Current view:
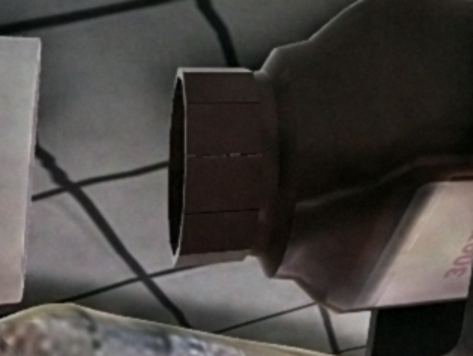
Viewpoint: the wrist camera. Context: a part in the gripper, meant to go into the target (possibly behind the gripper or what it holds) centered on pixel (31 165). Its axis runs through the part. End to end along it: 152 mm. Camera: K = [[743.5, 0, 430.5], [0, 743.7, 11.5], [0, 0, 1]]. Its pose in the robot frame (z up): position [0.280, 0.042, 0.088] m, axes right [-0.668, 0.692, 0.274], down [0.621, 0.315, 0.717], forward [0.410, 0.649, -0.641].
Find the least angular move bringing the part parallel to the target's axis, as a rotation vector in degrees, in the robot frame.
[-2, -1, -3]
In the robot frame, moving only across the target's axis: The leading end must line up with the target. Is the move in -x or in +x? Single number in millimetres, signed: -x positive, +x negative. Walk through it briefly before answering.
Move down in the image ≈ -0.4 mm, along [0.51, 0.21, 0.83]
Move away from the camera ≈ -3.7 mm, along [0.77, 0.31, -0.55]
x: -0.4 × 0.51 + -3.7 × 0.77 = -3.1 mm
So: 3.1
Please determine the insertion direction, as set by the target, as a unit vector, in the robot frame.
[0.37, -0.93, 0.00]
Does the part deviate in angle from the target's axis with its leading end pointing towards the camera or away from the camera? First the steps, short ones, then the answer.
Leading end at (175, 164)
50 mm back along its center line: (452, 156)
If it were straight, that would be at (446, 156)
The difference has a component of 7.2 px towards the camera
At about 2.47 px/mm, that's 7.2 / 2.47 = 2.9 mm
Its back end leans asin(2.9 / 50) = 3° that way, so its leading end points away from the camera
So: Away
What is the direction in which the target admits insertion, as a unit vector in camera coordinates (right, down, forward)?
[-0.89, -0.06, -0.45]
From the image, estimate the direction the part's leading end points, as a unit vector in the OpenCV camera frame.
[-0.92, -0.05, -0.40]
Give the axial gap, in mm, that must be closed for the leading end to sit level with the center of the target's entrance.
20.6 mm
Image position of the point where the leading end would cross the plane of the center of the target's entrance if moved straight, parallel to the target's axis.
(31, 168)
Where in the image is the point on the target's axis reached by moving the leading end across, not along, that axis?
(178, 161)
